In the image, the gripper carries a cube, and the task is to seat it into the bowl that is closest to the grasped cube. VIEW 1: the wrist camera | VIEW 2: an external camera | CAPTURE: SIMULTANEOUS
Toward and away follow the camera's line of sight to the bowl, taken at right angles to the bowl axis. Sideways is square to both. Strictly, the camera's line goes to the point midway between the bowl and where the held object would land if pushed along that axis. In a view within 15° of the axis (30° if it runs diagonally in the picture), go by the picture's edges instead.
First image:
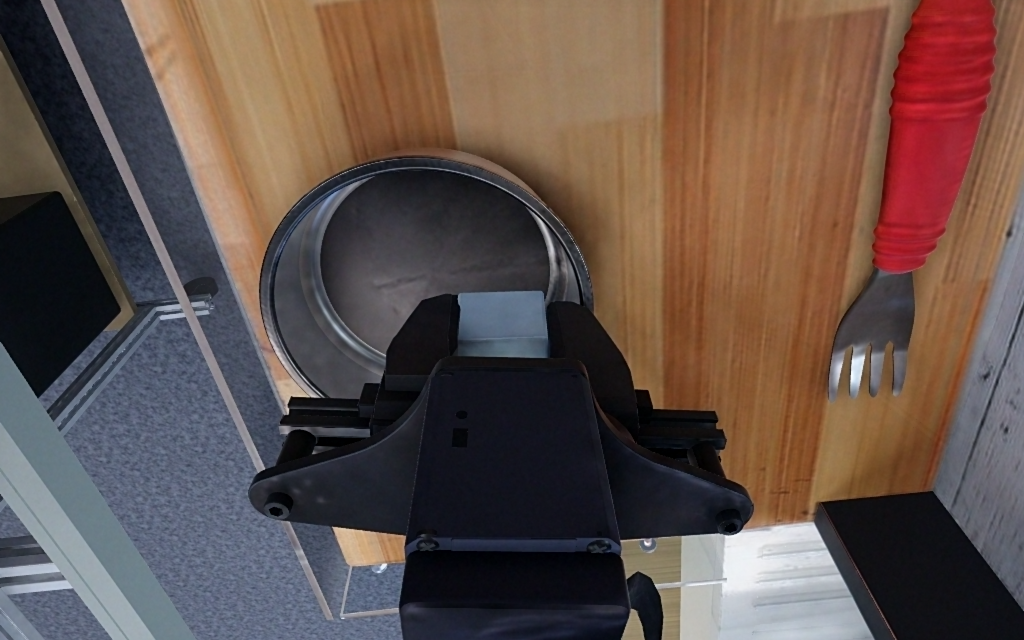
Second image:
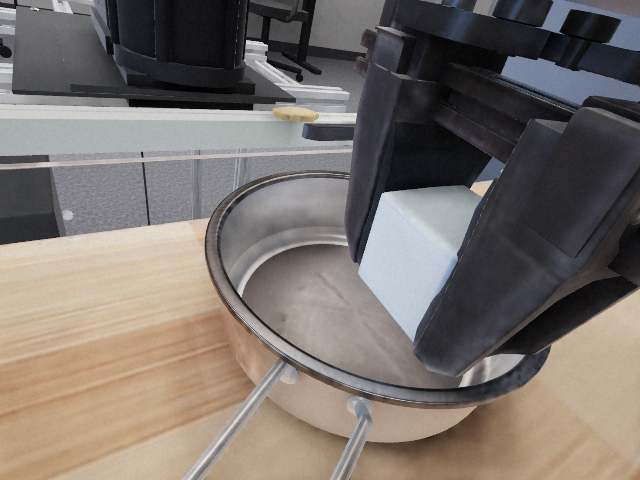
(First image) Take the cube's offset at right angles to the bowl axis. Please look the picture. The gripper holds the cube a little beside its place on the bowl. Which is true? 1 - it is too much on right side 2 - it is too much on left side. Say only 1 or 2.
1
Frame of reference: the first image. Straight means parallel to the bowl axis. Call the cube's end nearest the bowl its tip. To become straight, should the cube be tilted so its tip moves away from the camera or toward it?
It should be tilted so its tip moves away from the camera.
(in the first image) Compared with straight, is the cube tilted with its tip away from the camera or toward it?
It's tilted with its tip toward the camera.
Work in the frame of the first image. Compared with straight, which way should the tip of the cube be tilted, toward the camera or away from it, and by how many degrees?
Away from the camera, 2°
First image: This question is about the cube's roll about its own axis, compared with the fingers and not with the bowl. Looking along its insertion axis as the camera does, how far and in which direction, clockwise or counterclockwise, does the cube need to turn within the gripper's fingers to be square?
It needs to turn 5° clockwise in the fingers.
